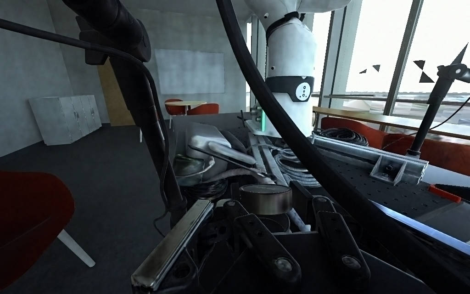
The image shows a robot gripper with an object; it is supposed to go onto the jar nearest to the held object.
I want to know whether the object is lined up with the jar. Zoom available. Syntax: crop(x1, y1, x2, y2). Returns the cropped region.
crop(210, 170, 310, 270)
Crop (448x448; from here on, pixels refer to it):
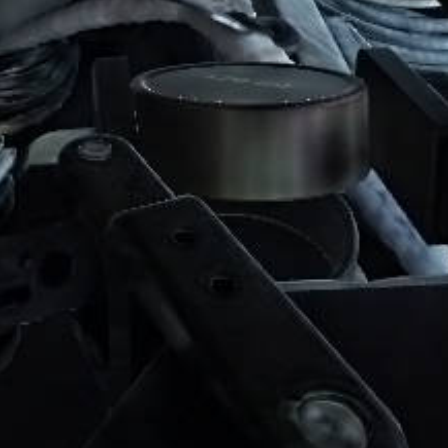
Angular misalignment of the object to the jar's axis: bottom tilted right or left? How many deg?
Right, 5°
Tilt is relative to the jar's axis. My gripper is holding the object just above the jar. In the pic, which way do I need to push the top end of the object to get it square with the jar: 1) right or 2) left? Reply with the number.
1
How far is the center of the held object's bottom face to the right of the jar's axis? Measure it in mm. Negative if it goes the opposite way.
-0.2
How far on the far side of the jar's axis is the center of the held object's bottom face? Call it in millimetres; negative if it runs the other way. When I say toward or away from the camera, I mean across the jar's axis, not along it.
-0.1
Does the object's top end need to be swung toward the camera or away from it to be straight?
The top end needs to be swung toward the camera.
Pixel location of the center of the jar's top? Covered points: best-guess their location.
(246, 217)
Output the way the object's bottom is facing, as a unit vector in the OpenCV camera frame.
[0.02, 1.00, -0.05]
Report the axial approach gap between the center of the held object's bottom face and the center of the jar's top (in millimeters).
13.9 mm
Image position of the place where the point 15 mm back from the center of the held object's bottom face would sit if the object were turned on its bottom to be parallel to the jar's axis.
(252, 98)
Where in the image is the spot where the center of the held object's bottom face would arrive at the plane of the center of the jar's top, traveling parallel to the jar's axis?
(245, 217)
